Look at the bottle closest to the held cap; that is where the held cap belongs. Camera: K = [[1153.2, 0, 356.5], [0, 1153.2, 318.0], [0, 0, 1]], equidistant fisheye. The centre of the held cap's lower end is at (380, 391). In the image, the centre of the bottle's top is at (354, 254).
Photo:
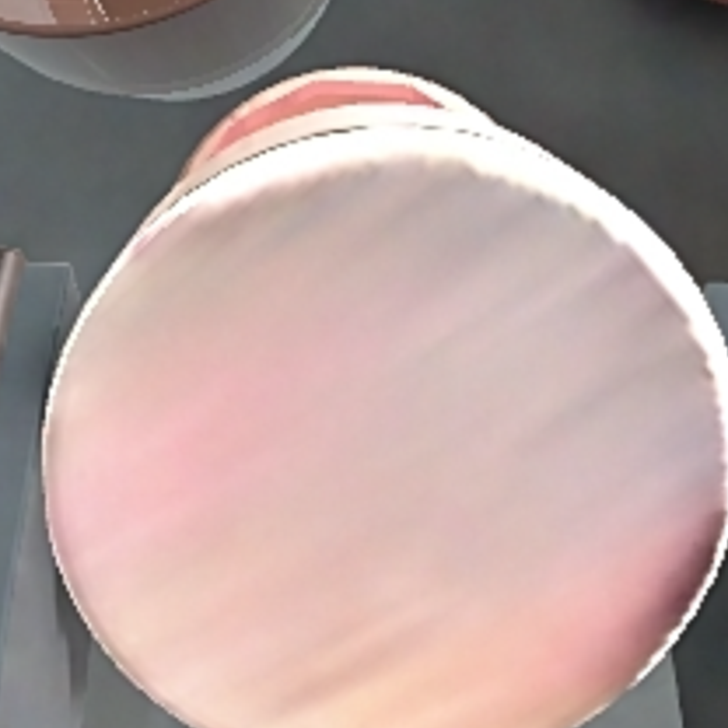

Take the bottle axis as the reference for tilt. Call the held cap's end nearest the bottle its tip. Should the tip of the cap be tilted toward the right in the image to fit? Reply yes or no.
yes
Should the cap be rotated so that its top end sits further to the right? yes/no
no
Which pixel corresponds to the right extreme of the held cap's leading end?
(659, 385)
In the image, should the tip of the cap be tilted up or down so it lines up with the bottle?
down
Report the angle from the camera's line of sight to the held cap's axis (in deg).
20
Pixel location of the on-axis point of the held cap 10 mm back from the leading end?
(389, 443)
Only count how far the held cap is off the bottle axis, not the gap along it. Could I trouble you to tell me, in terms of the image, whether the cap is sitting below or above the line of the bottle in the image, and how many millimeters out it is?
Below, 11.2 mm
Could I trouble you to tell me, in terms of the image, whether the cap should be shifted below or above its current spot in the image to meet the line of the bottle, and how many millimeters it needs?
Above, 11.2 mm
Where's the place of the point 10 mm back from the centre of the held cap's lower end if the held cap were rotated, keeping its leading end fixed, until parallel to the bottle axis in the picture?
(382, 402)
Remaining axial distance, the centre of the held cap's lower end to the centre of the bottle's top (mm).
Unclear from nearly end-on: about 24 to 36 mm. A side view would settle it.
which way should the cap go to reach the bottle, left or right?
left
